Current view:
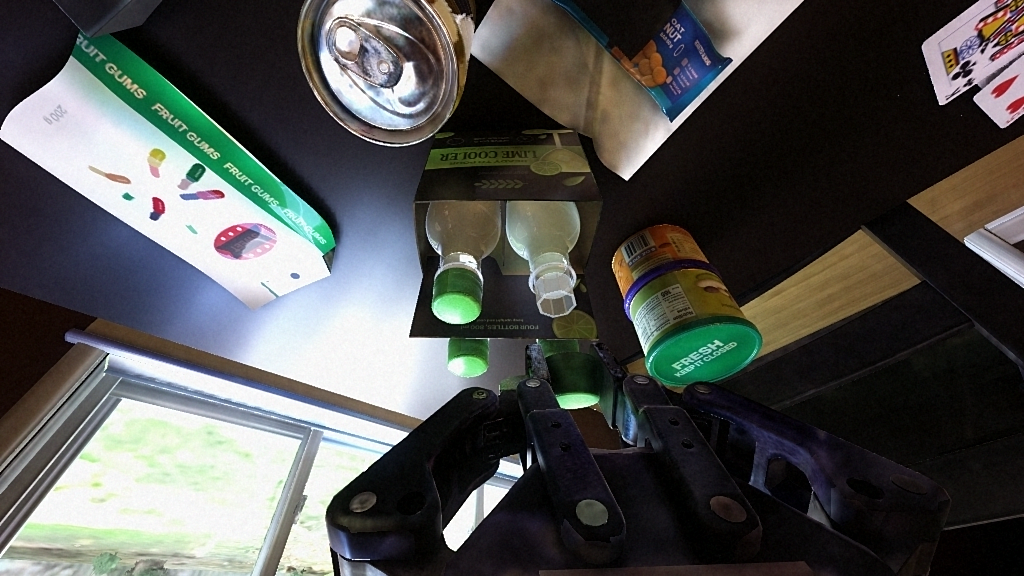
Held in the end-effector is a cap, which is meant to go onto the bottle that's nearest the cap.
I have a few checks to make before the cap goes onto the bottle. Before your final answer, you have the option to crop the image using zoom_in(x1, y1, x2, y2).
zoom_in(440, 250, 640, 450)
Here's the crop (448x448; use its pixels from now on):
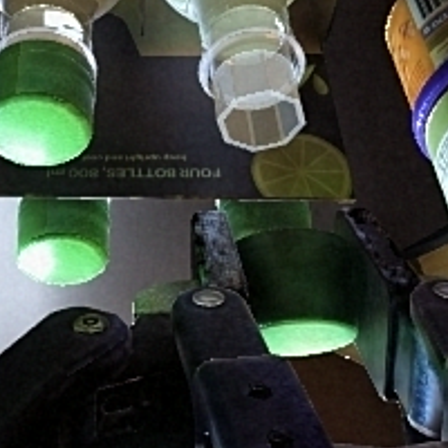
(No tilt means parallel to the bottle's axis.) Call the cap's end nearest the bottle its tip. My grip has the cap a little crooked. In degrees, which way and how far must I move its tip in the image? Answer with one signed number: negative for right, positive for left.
3°
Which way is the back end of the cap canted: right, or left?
It's canted left.
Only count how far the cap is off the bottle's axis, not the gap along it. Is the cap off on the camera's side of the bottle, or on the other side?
the other side
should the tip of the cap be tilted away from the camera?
yes
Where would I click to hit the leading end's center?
(284, 253)
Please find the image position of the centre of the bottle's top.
(261, 121)
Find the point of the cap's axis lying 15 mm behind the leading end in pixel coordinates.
(293, 327)
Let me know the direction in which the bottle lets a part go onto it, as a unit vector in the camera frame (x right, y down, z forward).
[-0.04, -0.70, 0.71]
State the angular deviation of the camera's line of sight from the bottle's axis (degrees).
48 degrees
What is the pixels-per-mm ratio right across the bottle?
4.4
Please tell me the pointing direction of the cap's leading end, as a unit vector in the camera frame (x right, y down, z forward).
[-0.03, -0.83, 0.55]
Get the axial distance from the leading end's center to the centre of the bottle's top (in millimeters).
35 mm
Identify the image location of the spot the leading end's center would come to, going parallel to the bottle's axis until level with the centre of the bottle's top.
(262, 127)
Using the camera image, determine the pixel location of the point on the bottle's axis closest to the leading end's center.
(283, 247)
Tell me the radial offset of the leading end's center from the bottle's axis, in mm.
2 mm
